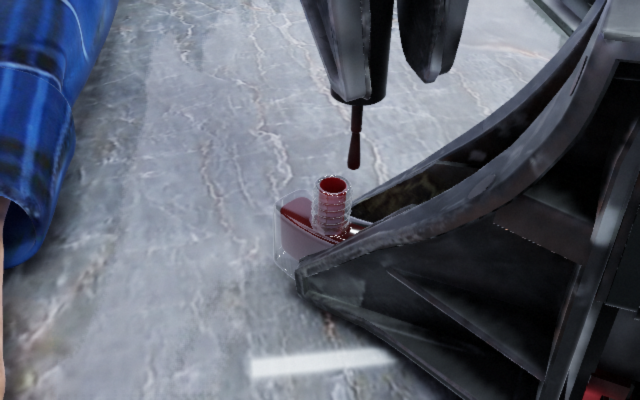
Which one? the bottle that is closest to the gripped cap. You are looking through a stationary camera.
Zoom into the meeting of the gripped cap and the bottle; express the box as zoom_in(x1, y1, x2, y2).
zoom_in(290, 70, 450, 230)
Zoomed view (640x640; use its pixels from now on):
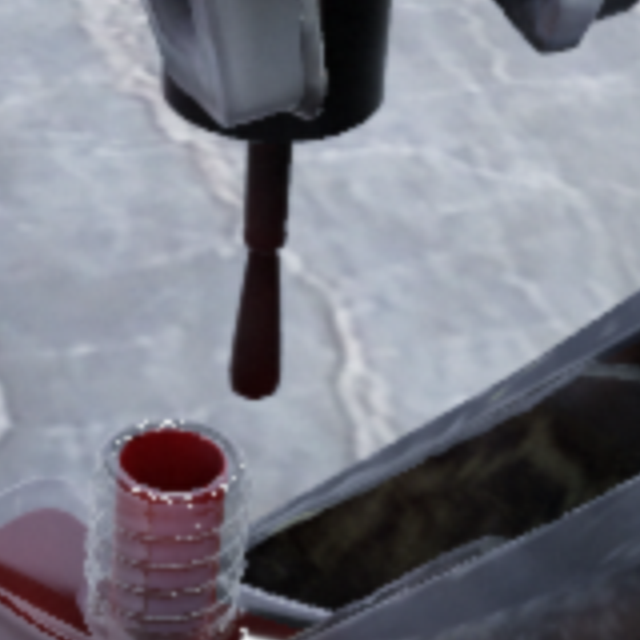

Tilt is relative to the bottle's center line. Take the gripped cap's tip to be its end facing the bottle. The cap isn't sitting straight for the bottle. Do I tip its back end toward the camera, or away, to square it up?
Toward

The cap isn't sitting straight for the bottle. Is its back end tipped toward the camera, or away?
Away

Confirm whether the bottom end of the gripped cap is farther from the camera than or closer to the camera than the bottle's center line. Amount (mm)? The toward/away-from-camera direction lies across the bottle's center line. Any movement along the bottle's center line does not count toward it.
8.3 mm farther

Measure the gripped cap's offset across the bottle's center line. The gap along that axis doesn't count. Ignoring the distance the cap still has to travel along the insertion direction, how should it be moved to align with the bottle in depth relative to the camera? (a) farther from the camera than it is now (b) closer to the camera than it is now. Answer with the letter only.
b

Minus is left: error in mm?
5.7 mm

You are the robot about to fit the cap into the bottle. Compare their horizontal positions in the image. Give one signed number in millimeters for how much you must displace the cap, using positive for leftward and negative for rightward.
+5.7 mm
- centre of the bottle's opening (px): (172, 459)
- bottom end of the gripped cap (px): (253, 390)
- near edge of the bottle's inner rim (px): (169, 492)
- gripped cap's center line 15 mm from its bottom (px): (262, 216)
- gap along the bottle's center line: 0.4 mm
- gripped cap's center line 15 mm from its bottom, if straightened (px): (266, 221)
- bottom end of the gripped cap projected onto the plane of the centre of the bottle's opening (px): (253, 394)
